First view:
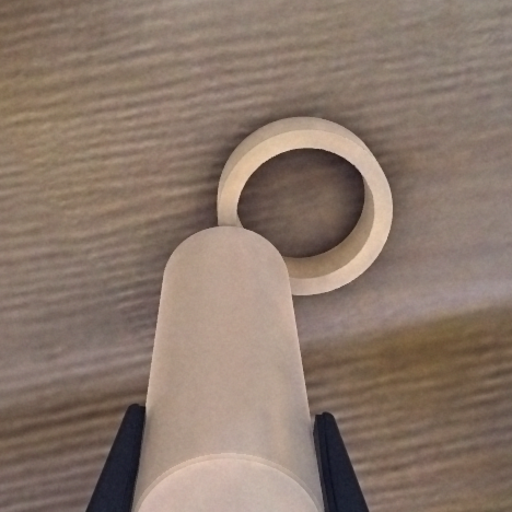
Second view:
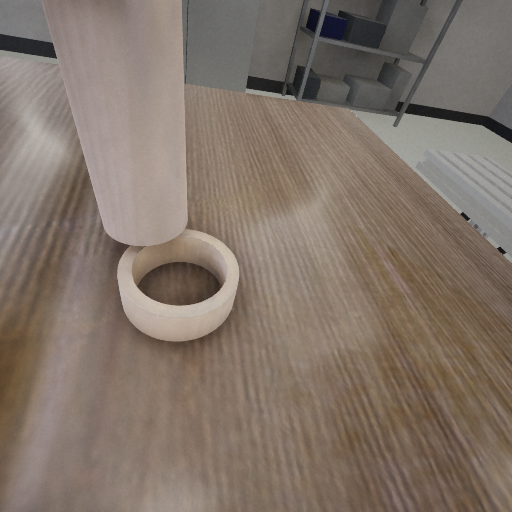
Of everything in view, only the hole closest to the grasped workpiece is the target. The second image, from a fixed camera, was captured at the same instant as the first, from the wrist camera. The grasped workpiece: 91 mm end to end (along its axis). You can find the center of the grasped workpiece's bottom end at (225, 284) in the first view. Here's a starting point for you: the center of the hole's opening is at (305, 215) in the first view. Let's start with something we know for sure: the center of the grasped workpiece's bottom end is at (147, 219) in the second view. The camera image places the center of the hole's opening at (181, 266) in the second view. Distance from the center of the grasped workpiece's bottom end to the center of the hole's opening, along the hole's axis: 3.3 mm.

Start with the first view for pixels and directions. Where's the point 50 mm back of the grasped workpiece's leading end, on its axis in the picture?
(227, 394)
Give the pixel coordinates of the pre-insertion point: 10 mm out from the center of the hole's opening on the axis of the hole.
(309, 228)
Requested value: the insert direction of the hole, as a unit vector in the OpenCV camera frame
[-0.01, -0.33, 0.94]
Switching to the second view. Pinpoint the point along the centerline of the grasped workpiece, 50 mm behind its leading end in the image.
(125, 70)
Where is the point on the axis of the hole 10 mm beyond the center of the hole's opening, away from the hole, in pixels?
(182, 246)
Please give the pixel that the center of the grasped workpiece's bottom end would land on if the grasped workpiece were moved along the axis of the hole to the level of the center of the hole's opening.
(147, 225)
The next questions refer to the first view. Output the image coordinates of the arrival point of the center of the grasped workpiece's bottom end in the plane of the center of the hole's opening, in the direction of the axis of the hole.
(225, 279)
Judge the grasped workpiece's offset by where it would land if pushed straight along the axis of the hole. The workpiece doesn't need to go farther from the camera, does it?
No, it doesn't.
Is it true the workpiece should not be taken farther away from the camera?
Yes
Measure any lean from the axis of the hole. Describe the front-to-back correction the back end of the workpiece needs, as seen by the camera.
Leaning toward the camera
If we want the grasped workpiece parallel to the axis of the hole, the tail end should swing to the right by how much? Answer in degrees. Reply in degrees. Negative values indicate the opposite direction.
1
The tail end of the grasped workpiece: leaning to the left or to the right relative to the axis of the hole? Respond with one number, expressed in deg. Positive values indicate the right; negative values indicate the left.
-1
